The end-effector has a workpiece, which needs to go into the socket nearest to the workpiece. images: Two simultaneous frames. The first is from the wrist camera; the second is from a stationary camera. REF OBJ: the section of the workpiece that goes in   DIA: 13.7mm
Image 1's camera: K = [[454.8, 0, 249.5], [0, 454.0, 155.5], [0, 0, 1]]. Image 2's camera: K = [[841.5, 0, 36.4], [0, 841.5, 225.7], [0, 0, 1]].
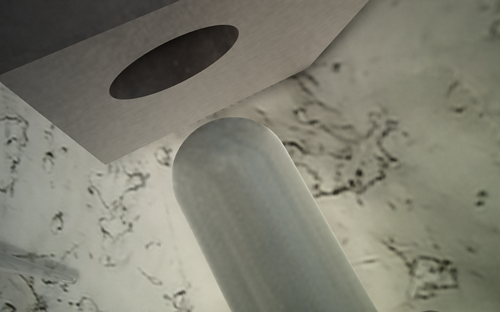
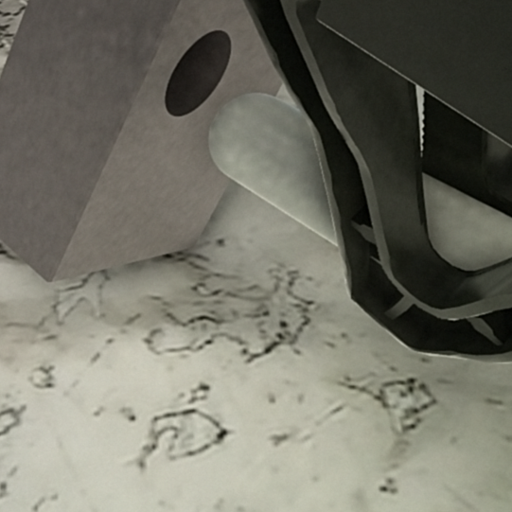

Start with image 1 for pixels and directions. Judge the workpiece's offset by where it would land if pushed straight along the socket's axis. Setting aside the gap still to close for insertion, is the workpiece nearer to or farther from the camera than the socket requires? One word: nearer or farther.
farther
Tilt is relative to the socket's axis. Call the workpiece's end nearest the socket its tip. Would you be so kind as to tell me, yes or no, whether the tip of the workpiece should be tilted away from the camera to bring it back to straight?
No
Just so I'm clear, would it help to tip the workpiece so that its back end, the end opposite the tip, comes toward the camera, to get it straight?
No
